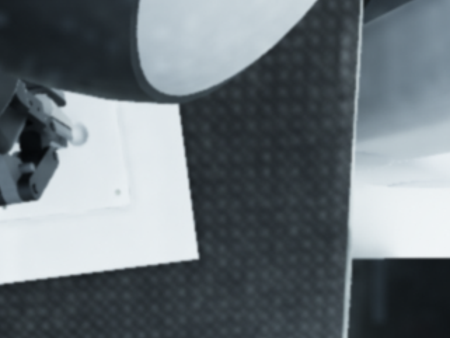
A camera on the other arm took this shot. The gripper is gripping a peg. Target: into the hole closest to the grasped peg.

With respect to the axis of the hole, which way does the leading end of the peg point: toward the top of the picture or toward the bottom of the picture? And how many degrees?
0°
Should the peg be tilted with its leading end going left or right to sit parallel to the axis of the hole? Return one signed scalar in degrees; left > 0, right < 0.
1
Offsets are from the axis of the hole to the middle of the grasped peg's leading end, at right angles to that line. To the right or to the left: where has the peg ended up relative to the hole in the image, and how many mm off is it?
To the left, 5.8 mm
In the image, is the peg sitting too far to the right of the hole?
No
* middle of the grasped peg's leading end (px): [62, 127]
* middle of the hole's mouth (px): [76, 133]
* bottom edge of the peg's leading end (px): [63, 139]
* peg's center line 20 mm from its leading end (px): [54, 119]
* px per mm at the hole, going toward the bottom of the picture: 1.4
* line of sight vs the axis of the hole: 17°
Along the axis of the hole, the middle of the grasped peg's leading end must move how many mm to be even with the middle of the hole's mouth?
Can't tell exactly at this size: probably 0 to 34 mm. A closer look would help.
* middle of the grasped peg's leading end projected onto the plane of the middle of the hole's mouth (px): [68, 133]
